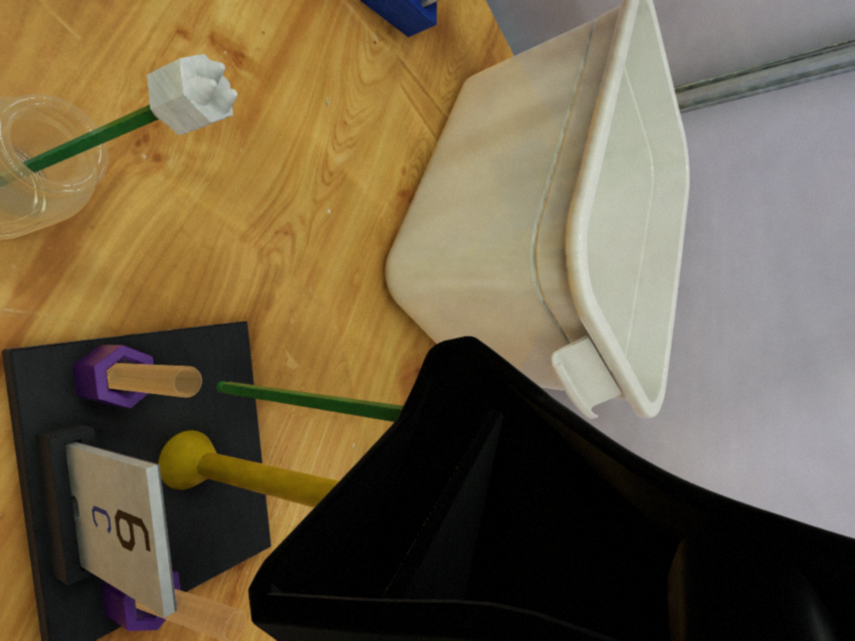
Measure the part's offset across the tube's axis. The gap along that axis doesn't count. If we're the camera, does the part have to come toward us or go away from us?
toward us
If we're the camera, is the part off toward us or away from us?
away from us
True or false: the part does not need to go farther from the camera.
True
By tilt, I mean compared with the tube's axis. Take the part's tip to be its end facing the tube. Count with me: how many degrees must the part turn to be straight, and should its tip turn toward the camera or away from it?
3 degrees, toward the camera.
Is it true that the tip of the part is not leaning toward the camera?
Yes
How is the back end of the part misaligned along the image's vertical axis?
Tilted down
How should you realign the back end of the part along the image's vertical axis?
Tilt it up
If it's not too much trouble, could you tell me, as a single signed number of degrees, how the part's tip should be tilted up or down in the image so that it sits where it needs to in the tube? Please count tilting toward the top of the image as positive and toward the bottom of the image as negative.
-2°
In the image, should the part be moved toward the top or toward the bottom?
Top
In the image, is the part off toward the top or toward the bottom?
Bottom
